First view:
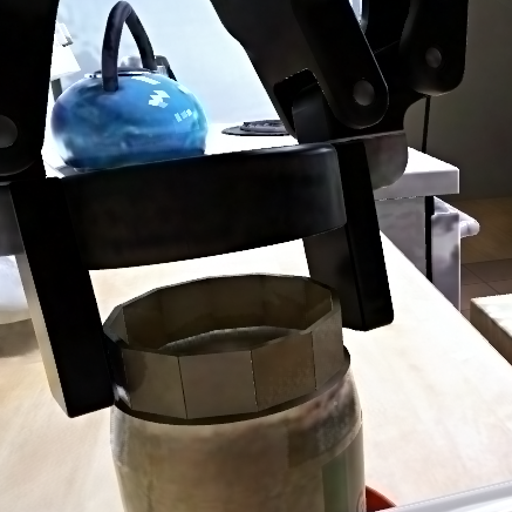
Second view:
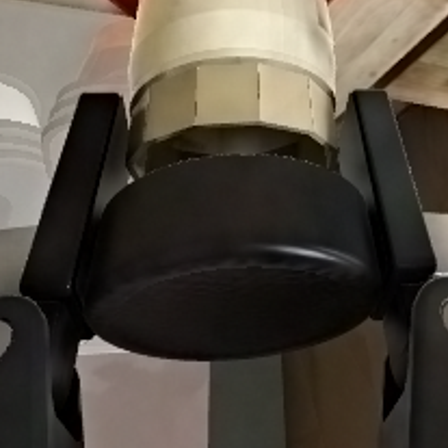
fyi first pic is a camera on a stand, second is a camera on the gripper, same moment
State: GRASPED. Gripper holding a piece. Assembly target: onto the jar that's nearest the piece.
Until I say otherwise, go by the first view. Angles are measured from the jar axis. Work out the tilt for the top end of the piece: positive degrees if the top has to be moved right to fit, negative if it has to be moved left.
+4°

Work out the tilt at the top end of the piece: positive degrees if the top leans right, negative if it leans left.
-4°

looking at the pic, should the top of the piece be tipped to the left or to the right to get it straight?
right

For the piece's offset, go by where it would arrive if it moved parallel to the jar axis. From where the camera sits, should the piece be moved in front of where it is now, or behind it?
in front

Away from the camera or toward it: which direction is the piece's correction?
Toward the camera.

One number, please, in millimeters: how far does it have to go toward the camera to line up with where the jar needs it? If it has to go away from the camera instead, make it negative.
+2.3 mm

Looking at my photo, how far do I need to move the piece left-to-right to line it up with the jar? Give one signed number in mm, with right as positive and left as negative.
+0.6 mm

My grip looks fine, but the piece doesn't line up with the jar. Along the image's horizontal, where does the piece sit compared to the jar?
To the left of it.

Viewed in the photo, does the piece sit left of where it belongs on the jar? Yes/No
Yes

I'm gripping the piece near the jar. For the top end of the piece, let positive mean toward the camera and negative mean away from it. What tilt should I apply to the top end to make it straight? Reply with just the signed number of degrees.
8

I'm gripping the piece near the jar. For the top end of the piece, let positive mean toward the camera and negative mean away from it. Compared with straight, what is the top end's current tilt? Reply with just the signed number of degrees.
-8
